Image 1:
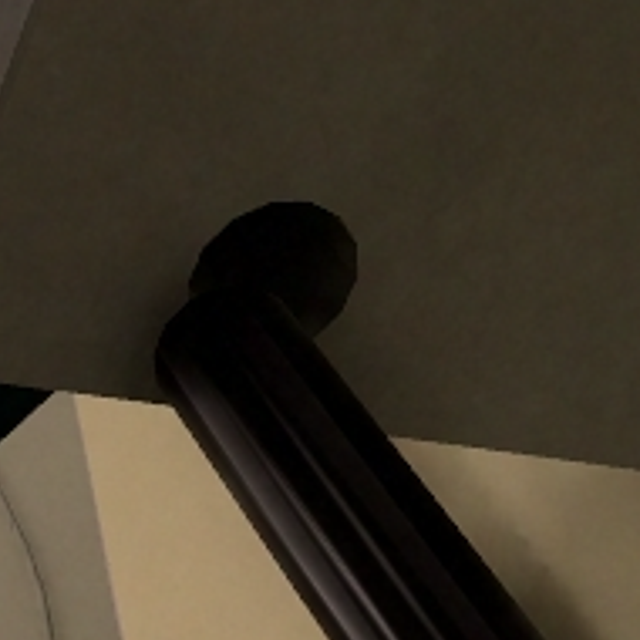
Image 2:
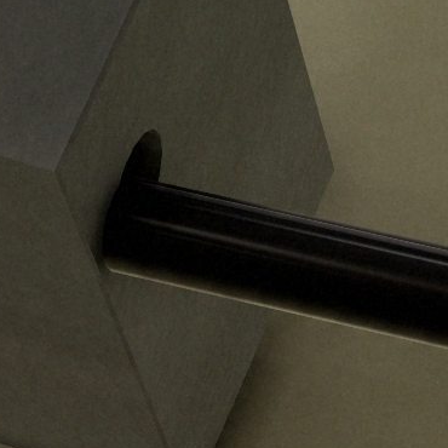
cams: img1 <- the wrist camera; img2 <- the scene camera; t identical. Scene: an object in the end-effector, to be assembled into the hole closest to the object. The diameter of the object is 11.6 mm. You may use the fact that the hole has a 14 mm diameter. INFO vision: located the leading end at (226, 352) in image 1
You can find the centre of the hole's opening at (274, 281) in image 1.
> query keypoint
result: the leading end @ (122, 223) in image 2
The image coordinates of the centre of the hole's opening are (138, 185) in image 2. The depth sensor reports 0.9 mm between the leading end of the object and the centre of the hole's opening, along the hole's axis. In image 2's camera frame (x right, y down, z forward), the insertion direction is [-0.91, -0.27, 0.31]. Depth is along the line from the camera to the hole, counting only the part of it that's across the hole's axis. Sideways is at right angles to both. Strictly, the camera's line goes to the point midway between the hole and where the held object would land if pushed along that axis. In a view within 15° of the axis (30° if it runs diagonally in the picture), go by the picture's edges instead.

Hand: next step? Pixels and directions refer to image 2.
Swing the object's rear end 4° toward the bottom of the picture and 2° further from the camera, pivoting on its leading end. Shift the object 5 mm toward the top of the picture and 4 mm further from the camera. Then guide it straight in.
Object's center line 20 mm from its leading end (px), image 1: (328, 493)
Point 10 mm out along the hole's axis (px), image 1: (329, 353)
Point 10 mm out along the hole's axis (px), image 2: (214, 207)
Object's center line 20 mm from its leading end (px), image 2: (278, 259)
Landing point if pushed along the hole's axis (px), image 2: (115, 221)
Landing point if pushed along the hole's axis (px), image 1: (222, 346)
